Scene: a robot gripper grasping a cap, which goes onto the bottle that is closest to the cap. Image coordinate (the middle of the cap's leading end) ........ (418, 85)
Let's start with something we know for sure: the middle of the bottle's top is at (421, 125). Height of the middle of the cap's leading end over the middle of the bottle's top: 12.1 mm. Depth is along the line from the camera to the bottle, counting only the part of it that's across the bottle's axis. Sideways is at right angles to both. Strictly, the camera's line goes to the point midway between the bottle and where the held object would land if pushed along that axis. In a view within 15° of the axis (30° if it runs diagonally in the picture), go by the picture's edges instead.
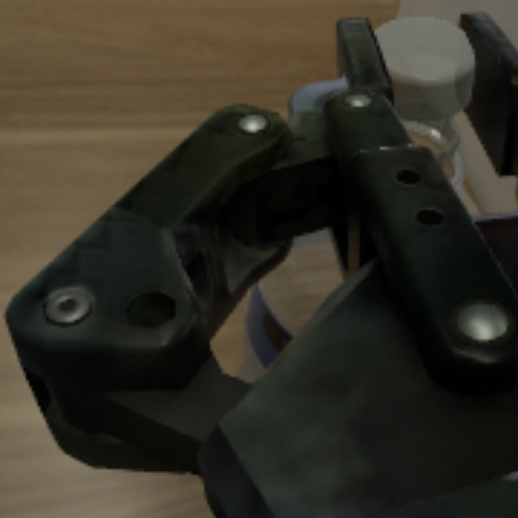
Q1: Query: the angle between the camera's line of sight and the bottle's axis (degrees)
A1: 49 deg
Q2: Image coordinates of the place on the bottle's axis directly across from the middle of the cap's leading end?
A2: (434, 87)
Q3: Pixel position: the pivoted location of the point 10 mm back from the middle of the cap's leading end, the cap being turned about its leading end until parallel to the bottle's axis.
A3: (429, 51)
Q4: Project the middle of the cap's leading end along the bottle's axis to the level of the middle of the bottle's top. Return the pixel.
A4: (405, 123)
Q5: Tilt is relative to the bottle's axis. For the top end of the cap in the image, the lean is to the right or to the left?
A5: left
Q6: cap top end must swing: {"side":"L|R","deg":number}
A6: {"side":"R","deg":10}
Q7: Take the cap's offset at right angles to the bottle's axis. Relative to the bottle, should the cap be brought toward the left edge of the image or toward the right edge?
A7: It should be brought toward the right edge.
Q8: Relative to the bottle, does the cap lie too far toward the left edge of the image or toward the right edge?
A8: It lies too far toward the left edge.
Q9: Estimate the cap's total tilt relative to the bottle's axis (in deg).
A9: 10 deg
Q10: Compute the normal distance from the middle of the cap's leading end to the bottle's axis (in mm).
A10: 4.0 mm
